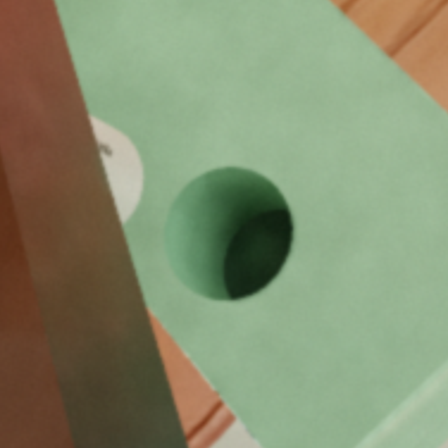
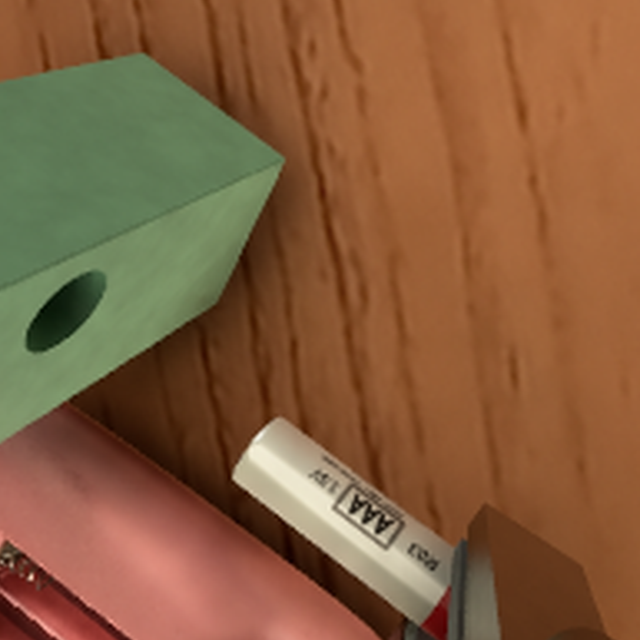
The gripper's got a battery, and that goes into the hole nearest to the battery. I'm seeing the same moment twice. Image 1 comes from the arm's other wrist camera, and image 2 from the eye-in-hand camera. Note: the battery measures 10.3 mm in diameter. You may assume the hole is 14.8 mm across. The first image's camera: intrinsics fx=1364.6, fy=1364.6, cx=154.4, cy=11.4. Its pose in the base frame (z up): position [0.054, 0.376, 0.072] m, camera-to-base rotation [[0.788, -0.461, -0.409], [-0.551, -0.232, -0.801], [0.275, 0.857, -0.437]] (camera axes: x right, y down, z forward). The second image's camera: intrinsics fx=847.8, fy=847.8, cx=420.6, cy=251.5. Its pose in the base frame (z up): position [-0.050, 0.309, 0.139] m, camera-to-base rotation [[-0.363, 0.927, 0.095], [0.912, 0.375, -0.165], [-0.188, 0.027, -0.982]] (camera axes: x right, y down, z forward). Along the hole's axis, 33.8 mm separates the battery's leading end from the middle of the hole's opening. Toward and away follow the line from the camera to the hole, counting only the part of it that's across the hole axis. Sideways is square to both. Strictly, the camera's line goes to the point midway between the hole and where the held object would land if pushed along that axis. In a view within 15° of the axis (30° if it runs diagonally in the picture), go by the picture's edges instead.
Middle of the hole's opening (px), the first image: (227, 232)
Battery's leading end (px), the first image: (91, 182)
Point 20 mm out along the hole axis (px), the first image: (166, 192)
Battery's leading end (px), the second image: (256, 446)
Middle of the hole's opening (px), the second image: (67, 311)
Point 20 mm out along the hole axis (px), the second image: (173, 397)
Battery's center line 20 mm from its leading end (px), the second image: (374, 538)
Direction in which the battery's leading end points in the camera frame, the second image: [-0.81, -0.56, 0.18]
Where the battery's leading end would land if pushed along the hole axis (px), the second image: (72, 297)
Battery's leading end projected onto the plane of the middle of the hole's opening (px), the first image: (208, 252)

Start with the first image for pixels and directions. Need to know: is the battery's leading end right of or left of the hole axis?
Left

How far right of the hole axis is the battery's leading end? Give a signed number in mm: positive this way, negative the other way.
-2

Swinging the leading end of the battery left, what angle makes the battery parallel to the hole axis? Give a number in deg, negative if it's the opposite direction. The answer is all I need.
2

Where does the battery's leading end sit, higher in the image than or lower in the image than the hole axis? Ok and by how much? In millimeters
2 mm lower

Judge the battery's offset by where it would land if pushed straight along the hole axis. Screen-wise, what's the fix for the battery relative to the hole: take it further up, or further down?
Take it further up on the screen.
